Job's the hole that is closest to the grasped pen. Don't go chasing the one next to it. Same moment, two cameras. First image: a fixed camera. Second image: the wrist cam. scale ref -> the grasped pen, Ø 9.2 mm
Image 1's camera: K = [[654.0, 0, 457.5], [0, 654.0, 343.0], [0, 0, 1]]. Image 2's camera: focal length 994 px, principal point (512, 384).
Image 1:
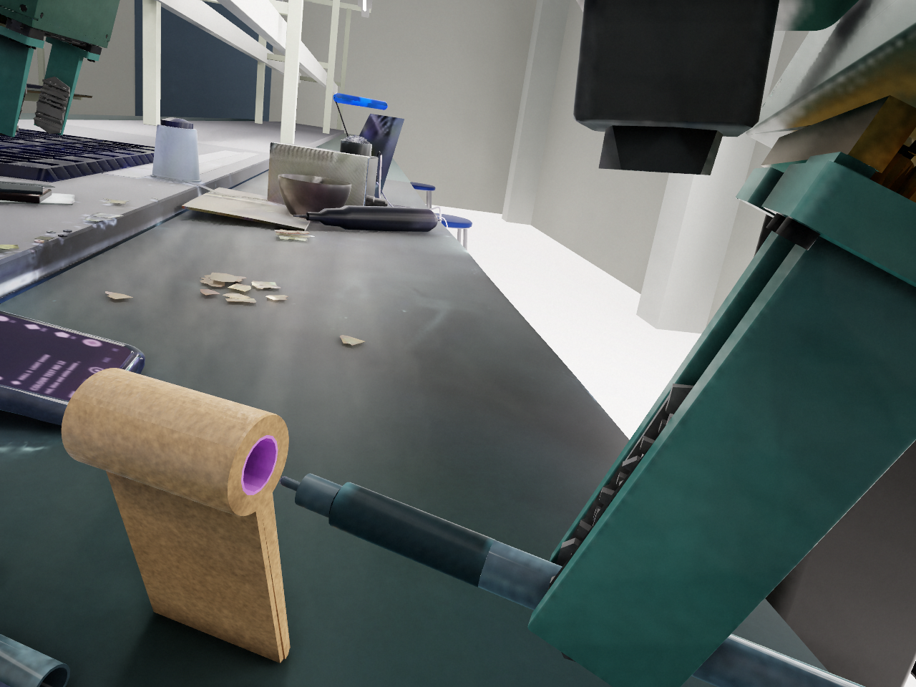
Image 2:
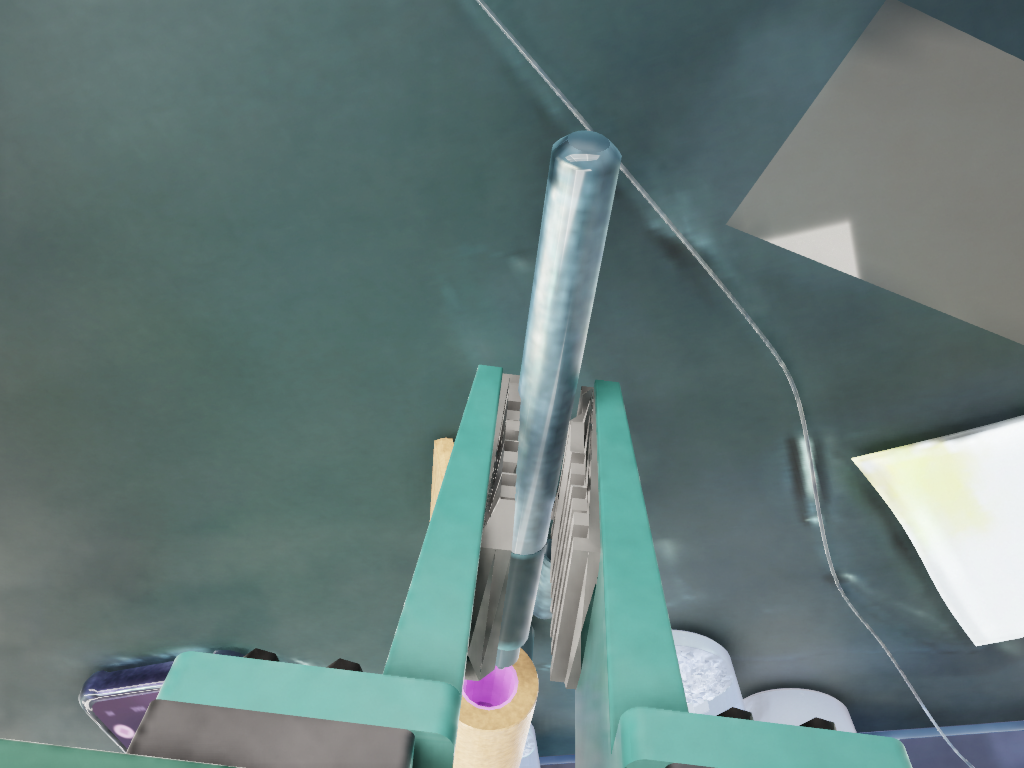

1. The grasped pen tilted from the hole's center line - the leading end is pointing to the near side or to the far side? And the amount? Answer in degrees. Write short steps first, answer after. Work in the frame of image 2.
If it were straight, the grasped pen would be seen about 26° from end-on
It's seen about 31° from end-on
Its tail end leans 31 - 26 = 5° to the far side, so its leading end points to the near side
Final answer: near side, 5°
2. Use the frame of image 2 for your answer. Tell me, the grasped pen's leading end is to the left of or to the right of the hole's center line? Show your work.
Leading end at (500, 667), hole at (488, 681)
Gap along the axis ≈ 6.3 mm
Pushed straight in, it lands at (498, 680)
Its miss has a component of 9.4 px right
Scale that way ≈ 4.6 px/mm
Offset = 9.4 / 4.6 = 2.0 mm
Final answer: right
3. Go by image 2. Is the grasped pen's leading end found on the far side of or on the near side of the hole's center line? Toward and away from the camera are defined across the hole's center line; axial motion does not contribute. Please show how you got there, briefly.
Image 2: leading end at (500, 667), hole at (488, 681)
Image 1: leading end at (280, 479), hole at (260, 465)
Let g be the gap along the axis, d the offset away from image 2's camera, and s the offset to the right in image 2
s ≈ 2.0 mm
In image 2 it looks 3.3 mm out along the axis: 0.43 g + 0.9 d - 0.01 s = 3.3
In image 1 it looks 4.8 mm out along the axis: 0.88 g + 0.23 d - 0.41 s = 4.8
Solving: g = 6.2 mm, d = 0.7 mm
Final answer: far side
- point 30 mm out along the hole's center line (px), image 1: (390, 506)
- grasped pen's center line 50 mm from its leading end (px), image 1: (509, 572)
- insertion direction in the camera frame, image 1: [-0.94, -0.22, 0.26]
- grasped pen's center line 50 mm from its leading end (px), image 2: (525, 518)
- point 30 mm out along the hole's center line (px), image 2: (500, 612)
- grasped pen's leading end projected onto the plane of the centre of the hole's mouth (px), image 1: (254, 471)
